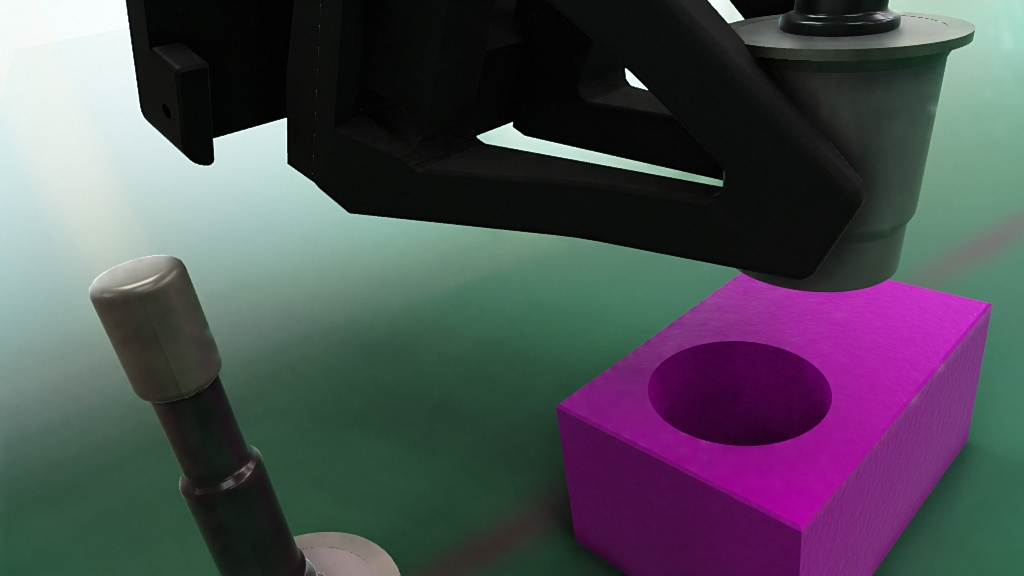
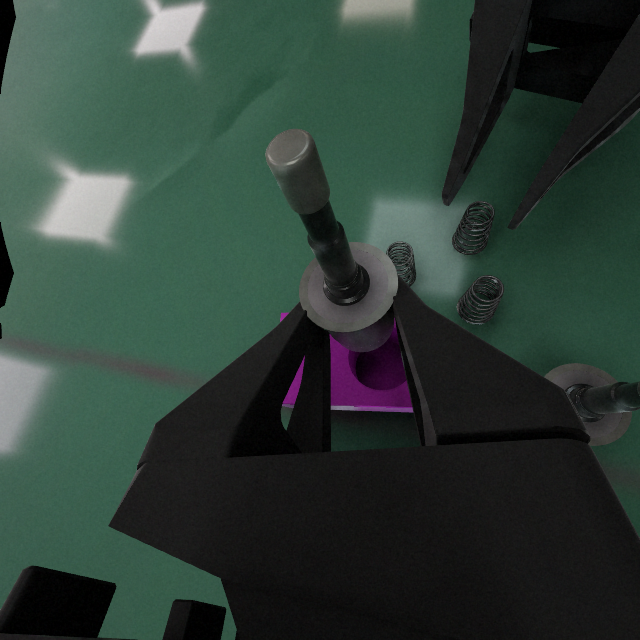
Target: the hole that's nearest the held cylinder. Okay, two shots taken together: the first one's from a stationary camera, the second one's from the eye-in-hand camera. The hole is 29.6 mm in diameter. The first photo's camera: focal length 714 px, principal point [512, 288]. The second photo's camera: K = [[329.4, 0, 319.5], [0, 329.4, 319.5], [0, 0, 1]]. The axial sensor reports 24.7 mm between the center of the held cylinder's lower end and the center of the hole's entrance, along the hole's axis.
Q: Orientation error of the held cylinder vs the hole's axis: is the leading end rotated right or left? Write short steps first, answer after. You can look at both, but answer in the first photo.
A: Leading end at [807, 255]
30 mm back along its center line: [834, 48]
If it were straight, that would be at [817, 49]
The difference has a component of 17.4 px right
At about 8.33 px/mm, that's 17.4 / 8.33 = 2.1 mm
Its upper end leans asin(2.1 / 30) = 4° that way, so its leading end points left
Answer: left
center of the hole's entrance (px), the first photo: [736, 387]
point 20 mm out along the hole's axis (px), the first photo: [736, 284]
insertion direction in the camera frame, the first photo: [0.14, 0.88, 0.45]
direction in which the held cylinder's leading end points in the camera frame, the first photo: [0.07, 0.88, 0.46]
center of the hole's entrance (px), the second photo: [381, 356]
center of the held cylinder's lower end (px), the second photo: [362, 322]
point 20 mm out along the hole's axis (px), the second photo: [378, 346]
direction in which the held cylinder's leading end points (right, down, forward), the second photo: [0.26, 0.36, 0.89]
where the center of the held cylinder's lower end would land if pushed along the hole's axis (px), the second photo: [367, 338]
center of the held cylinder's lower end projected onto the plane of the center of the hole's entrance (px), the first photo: [801, 388]
